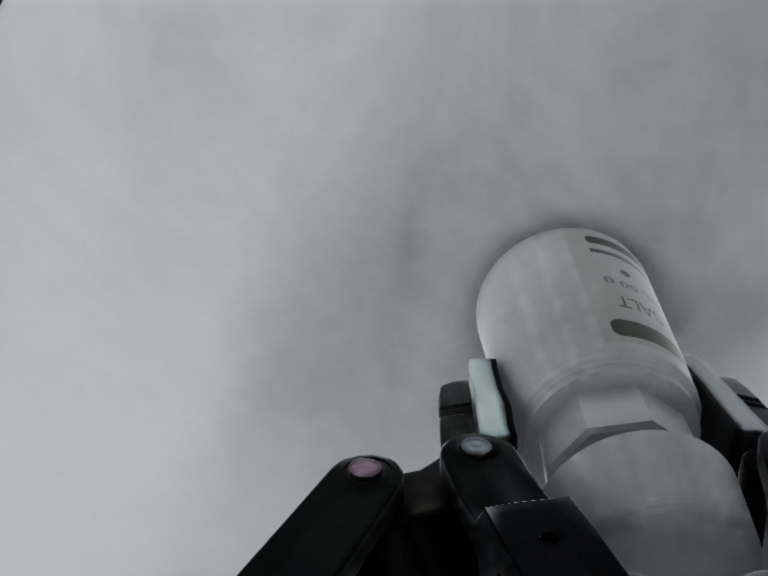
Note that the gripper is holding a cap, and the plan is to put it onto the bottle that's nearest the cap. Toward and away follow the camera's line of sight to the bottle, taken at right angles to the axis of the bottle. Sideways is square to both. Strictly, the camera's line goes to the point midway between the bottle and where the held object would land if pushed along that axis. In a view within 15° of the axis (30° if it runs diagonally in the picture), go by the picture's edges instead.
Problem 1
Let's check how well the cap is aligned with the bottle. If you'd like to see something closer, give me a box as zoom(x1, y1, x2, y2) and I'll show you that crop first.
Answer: zoom(438, 246, 768, 576)
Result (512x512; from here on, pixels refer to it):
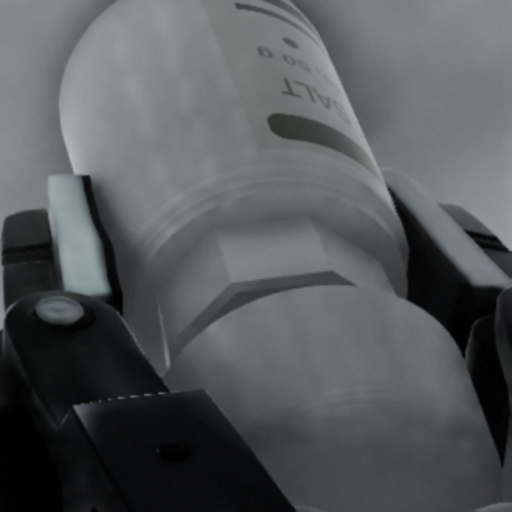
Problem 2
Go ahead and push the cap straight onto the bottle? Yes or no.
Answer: No. Move the cap 2.4 mm to the far side. Then slide it straight on.
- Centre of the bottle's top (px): [288, 368]
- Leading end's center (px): [307, 416]
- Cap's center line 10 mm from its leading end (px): [335, 489]
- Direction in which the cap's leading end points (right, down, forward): [0.03, -0.44, 0.90]
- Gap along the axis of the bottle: 10.0 mm
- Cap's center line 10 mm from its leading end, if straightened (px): [333, 490]
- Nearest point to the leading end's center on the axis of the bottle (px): [310, 433]
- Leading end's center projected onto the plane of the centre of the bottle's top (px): [285, 352]
